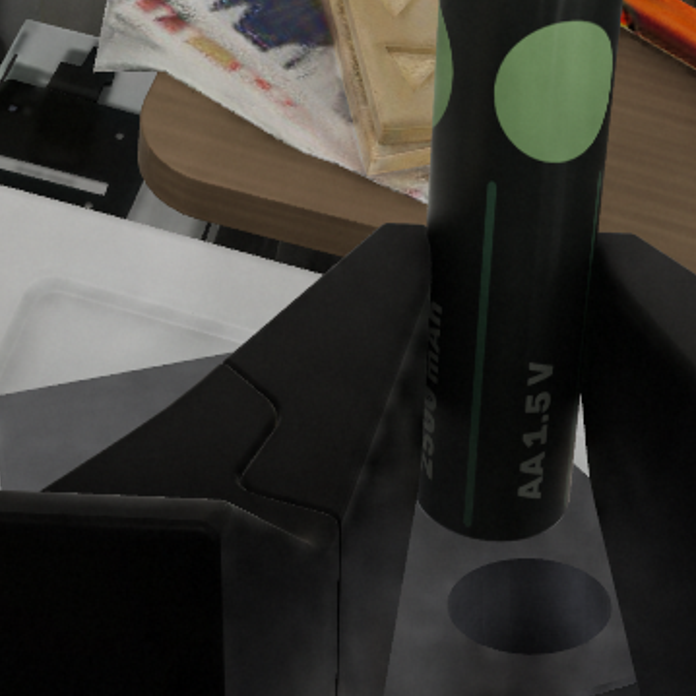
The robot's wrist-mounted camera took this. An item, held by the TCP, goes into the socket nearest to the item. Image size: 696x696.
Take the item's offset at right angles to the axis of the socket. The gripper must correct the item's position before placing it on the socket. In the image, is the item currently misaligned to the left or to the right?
To the left
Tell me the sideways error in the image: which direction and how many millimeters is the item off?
Left, 3 mm
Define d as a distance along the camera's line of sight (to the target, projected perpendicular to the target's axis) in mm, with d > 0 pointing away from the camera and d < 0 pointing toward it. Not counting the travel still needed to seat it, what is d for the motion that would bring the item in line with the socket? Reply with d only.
-2
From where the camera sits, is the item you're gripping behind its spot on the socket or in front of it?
Behind
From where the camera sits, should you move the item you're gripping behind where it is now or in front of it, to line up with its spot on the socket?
In front
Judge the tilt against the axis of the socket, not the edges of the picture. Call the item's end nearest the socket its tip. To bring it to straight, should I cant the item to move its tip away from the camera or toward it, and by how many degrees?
Tip toward the camera, 6.1°
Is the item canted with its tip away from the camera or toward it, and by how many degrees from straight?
Tip away from the camera, 6.1°
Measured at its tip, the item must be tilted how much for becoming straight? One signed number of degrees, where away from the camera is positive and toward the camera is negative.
-6.1°
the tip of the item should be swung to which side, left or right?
right
